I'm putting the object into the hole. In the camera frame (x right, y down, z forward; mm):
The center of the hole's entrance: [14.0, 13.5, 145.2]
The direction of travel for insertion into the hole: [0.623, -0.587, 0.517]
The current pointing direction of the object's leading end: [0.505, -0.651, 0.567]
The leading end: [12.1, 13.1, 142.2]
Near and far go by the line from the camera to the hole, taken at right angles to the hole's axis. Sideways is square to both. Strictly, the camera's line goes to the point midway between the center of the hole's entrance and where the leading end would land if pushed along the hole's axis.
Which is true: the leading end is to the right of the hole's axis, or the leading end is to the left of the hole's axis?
left

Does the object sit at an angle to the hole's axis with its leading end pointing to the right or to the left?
left

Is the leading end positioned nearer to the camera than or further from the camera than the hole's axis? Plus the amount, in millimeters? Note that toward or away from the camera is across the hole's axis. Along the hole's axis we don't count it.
2 mm nearer
